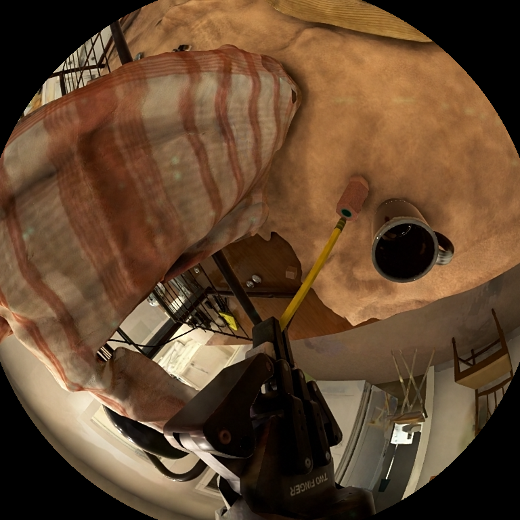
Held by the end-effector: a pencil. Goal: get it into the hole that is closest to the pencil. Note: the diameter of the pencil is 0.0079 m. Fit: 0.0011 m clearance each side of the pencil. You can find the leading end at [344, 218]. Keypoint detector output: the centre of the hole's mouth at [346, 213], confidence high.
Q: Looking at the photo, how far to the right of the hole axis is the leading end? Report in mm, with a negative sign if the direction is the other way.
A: 0.4

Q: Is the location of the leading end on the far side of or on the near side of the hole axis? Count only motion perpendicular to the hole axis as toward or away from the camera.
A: Near side

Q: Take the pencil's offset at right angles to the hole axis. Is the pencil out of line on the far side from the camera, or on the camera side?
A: On the camera side, 3.2 mm.

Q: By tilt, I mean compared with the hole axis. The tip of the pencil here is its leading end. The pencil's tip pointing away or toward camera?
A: away

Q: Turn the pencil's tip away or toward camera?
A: toward

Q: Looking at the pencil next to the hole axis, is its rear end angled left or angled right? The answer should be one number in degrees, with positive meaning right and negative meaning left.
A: 1

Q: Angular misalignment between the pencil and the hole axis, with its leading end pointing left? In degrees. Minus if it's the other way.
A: 1
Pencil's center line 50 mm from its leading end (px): [323, 255]
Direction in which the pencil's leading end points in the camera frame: [0.57, -0.76, 0.32]
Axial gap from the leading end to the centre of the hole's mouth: 9.8 mm
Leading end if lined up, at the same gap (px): [342, 219]
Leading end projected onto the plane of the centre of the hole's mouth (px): [347, 211]
